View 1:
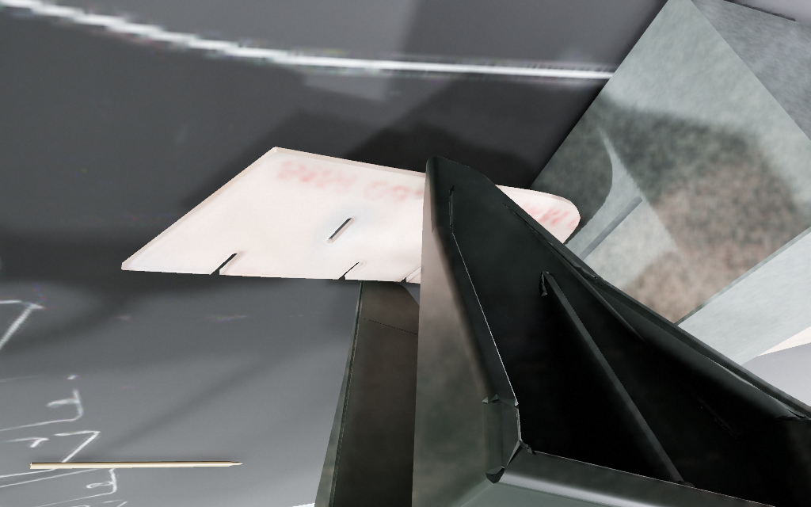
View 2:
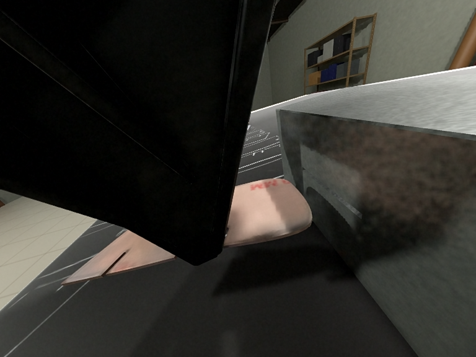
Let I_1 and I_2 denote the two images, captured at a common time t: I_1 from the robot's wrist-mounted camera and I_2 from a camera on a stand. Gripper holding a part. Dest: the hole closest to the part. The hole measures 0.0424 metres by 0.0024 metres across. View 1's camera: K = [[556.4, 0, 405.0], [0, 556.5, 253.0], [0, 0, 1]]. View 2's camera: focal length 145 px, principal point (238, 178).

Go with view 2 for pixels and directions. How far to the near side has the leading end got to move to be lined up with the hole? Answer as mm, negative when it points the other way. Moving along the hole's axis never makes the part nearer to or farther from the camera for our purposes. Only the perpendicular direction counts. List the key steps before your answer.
View 2: leading end at (299, 193), hole at (324, 186)
View 1: leading end at (556, 247), hole at (593, 245)
Let g be the gap along the axis, d the offset away from view 2's camera, and s the offset downward in view 2
s ≈ -0.2 mm
In view 2 it looks 10.9 mm out along the axis: 0.89 g + 0.45 d = 10.9
In view 1 it looks 0.9 mm across the axis (down is positive): -0.98 d - 0.19 s = 0.9
Solving: g = 12.7 mm, d = -0.9 mm
Answer: -0.9

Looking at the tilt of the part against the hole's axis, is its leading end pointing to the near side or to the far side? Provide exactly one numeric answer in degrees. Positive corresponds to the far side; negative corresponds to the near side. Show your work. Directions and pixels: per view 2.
If it were straight, the part would be seen about 71° from end-on
It's seen about 71° from end-on
Its rear end leans 71 - 71 = 0°
Answer: 0

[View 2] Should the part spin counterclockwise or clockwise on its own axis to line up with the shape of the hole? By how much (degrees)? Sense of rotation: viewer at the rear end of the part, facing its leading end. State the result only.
0°

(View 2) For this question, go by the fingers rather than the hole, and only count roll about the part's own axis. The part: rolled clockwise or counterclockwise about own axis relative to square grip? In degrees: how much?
Clockwise, 4°
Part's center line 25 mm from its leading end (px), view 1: (478, 243)
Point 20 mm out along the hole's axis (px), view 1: (534, 242)
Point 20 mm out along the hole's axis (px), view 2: (284, 197)
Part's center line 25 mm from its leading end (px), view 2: (249, 207)
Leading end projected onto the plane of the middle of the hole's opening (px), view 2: (325, 185)
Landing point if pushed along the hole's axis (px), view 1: (592, 248)
